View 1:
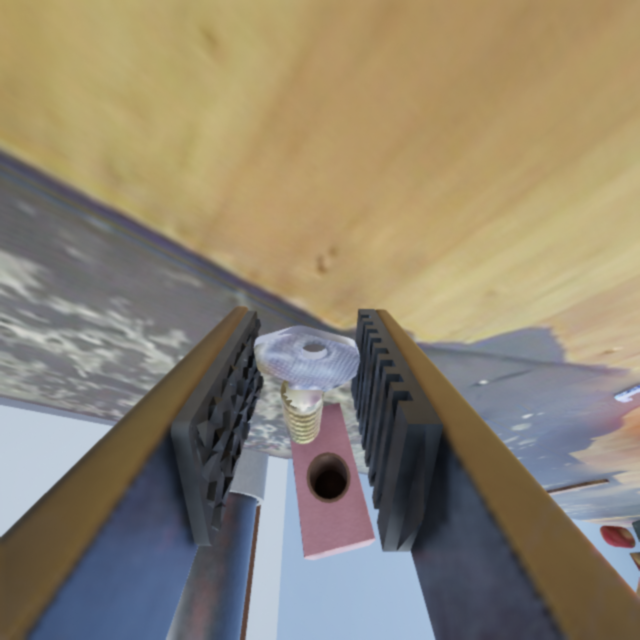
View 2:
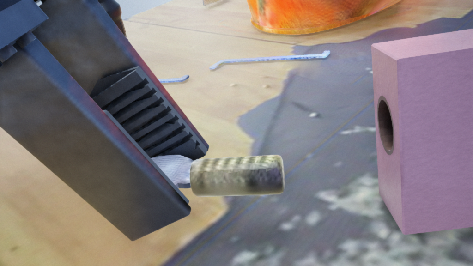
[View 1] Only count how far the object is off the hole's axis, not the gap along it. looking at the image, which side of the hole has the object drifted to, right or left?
left

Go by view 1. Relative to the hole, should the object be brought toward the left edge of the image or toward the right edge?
It should be brought toward the right edge.

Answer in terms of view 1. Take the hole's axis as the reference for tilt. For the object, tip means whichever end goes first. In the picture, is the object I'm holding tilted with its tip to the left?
Yes

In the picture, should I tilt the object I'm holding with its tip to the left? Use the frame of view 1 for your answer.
No

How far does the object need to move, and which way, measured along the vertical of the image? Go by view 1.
8.2 mm toward the bottom
